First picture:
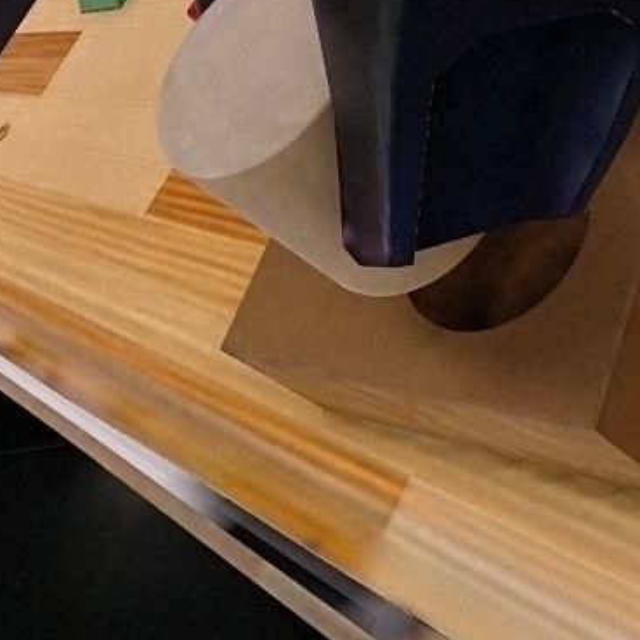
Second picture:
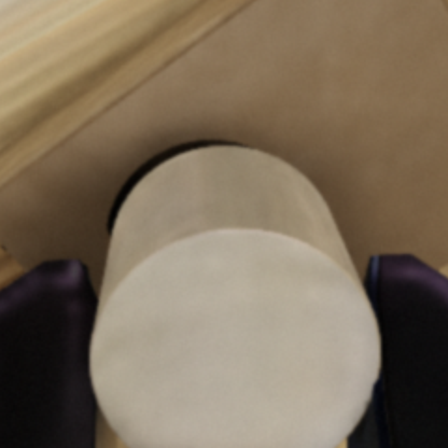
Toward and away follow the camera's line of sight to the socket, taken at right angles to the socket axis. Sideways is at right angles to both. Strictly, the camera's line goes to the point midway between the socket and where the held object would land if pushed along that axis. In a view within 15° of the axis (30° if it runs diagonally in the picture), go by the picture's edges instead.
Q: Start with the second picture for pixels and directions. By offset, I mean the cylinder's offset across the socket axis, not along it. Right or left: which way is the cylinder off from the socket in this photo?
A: It's off to the right.
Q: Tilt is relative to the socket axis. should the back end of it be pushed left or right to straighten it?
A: right
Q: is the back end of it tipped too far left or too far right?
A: left
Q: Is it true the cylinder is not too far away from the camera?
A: Yes
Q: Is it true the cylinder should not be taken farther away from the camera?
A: No
